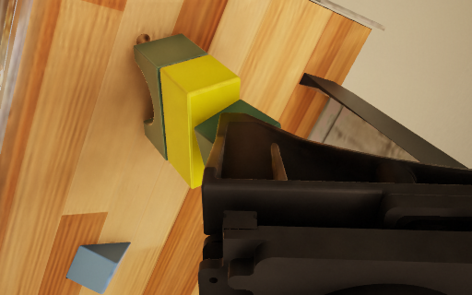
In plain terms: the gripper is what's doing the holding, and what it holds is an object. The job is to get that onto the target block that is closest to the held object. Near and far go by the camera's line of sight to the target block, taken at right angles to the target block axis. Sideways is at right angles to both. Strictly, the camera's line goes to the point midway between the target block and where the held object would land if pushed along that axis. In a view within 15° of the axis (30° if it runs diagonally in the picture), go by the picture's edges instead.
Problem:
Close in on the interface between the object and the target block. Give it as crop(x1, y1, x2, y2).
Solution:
crop(160, 20, 390, 250)
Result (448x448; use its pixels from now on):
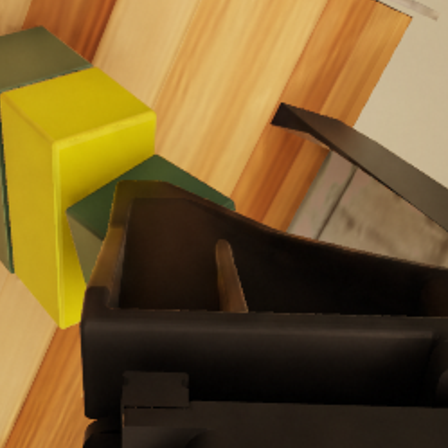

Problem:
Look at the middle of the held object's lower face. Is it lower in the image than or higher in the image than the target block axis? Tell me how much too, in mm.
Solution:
higher, 3.4 mm

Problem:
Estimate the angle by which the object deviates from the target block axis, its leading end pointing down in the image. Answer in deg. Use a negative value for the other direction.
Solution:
6

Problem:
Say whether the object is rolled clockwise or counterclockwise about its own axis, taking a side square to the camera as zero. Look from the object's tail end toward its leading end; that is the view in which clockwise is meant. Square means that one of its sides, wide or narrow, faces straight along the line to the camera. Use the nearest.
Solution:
clockwise

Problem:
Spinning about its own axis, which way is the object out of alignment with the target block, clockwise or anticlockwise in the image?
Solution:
It's out anticlockwise.

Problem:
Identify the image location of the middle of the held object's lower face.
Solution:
x=120, y=223

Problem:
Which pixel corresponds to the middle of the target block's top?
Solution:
x=107, y=228

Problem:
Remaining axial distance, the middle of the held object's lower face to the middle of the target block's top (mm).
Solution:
2.0 mm

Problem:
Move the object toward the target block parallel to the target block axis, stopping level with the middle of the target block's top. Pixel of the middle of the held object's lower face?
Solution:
x=116, y=219

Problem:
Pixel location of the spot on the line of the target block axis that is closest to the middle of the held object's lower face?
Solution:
x=111, y=233
